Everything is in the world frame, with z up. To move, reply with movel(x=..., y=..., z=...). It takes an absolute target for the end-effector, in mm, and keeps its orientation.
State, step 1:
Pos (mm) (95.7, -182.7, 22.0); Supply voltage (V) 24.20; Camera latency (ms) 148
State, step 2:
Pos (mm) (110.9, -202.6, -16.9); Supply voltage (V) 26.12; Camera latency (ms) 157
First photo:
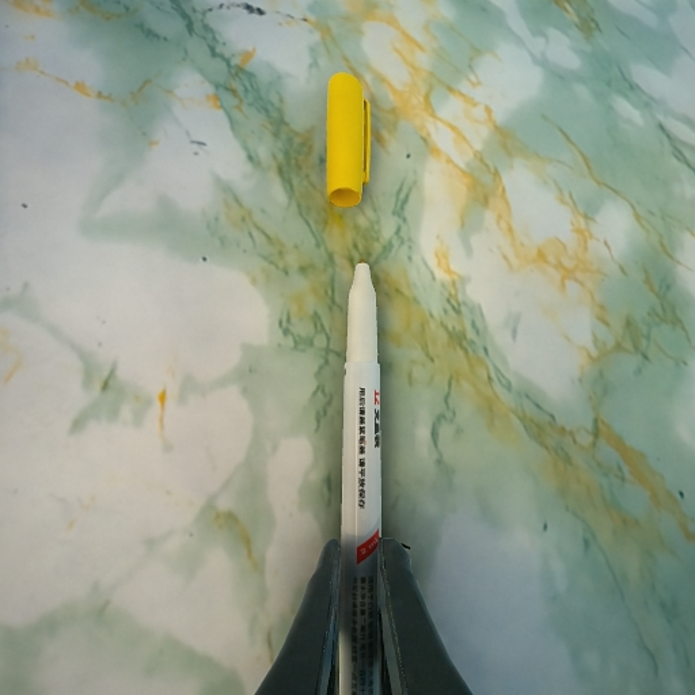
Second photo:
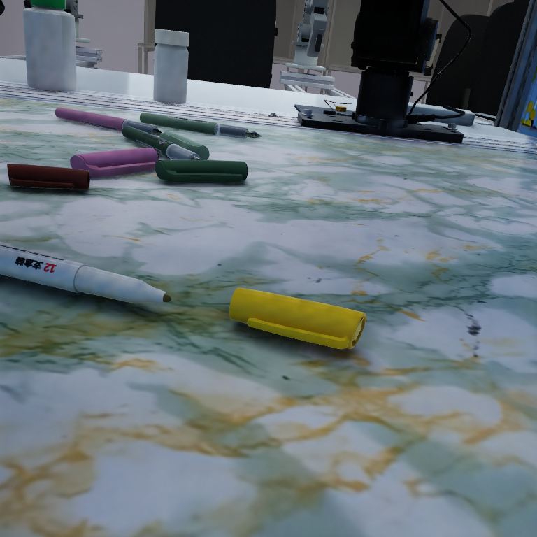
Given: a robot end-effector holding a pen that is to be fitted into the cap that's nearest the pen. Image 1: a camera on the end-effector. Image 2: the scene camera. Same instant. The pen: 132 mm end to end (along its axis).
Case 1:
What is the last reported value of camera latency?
157 ms
